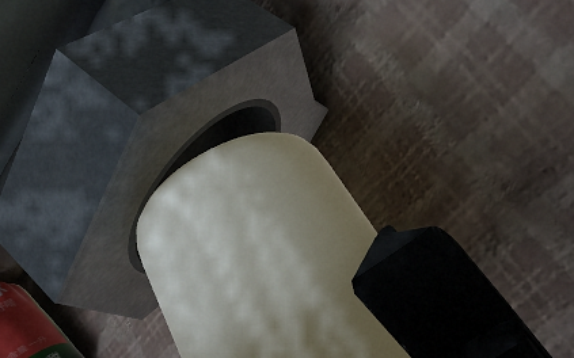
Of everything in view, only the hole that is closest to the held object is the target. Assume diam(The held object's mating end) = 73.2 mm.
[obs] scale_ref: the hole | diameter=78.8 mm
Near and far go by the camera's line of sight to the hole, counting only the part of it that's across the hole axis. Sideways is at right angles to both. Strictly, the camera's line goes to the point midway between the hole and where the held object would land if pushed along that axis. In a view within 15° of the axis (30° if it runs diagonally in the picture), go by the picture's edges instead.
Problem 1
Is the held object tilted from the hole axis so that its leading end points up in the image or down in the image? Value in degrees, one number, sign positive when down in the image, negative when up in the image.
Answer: -20
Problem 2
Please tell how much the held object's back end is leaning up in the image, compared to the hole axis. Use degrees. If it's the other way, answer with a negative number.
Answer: -20
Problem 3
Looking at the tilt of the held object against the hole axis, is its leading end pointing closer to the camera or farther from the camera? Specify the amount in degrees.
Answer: Farther, 5°
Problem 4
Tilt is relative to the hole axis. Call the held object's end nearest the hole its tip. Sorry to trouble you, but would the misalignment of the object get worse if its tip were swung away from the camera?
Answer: Yes
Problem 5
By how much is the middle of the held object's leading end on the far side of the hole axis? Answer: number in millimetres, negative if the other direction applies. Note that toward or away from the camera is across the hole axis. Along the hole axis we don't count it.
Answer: -21.2
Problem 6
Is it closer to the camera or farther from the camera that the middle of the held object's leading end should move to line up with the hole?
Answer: Farther
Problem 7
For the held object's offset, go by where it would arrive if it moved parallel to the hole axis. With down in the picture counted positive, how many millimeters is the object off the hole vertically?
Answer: -2.8 mm
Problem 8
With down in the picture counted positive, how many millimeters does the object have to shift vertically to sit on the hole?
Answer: 2.8 mm
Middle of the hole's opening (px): [212, 189]
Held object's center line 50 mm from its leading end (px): [292, 312]
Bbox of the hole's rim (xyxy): [135, 106, 275, 267]
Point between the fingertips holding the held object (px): [306, 309]
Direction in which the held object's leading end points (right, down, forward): [-0.47, -0.74, 0.48]
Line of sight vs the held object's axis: 64°
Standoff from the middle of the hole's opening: 13.4 mm
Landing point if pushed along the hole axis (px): [198, 169]
